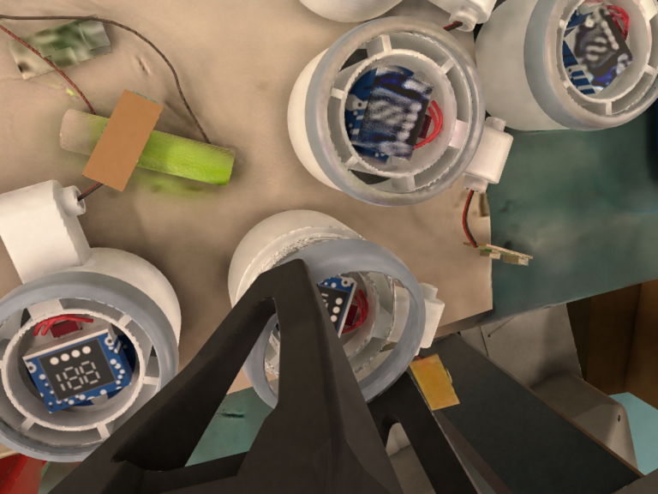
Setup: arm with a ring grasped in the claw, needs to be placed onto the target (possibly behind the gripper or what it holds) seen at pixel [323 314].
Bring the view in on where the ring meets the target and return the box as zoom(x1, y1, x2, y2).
zoom(130, 140, 460, 470)
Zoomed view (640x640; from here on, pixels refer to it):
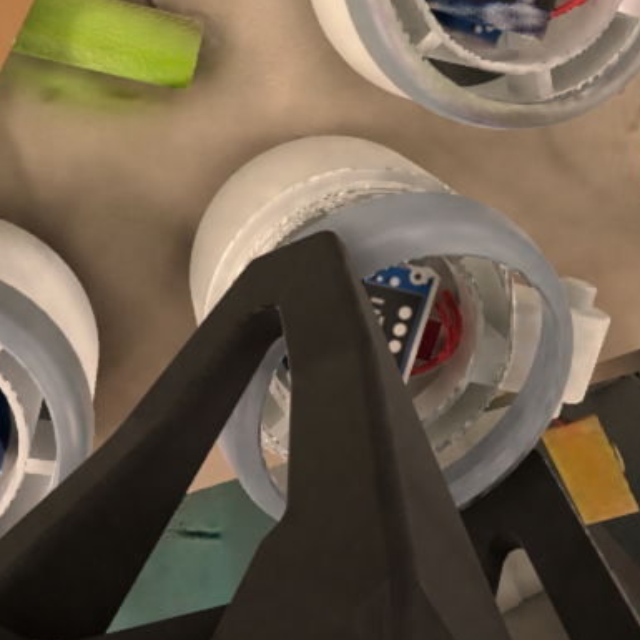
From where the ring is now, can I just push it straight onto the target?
No. Tilt the ring's rear end 9.0 deg left and 13.6 deg up in the image, pivoting on its leading end. Then slide it straight on.
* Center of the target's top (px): [375, 339]
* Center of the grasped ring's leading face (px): [389, 359]
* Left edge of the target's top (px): [224, 351]
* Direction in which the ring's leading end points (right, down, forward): [-0.38, -0.42, 0.82]
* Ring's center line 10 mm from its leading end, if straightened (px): [405, 382]
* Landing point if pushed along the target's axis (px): [374, 337]
